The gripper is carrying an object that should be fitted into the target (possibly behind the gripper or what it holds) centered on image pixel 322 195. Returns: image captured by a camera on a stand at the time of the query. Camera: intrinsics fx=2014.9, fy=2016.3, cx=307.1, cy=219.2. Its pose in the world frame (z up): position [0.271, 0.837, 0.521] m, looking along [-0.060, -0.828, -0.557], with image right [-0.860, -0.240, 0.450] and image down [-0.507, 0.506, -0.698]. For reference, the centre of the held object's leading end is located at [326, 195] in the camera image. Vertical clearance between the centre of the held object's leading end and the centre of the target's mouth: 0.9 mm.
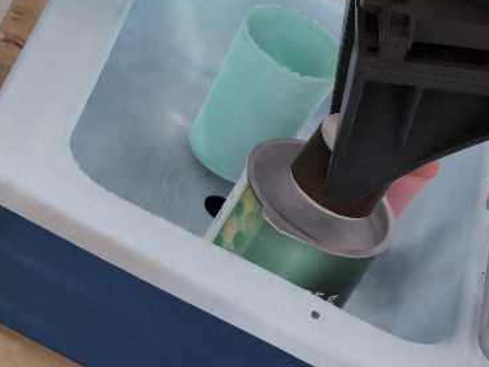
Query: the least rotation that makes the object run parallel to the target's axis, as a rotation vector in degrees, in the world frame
[-1, 3, 0]
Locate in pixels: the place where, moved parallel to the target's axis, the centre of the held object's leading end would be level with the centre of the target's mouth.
[325, 197]
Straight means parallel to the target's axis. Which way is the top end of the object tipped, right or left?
It's tipped right.
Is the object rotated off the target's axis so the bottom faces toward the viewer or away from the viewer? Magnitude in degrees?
1° toward
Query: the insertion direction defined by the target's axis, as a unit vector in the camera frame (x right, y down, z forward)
[-0.45, 0.70, 0.56]
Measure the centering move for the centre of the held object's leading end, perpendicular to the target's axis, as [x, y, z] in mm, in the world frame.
[1.6, 0.3, 0.0]
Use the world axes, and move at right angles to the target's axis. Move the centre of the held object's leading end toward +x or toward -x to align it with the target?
+x
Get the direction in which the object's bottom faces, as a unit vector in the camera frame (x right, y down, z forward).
[-0.50, 0.68, 0.54]
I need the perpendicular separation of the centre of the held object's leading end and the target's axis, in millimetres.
1.7
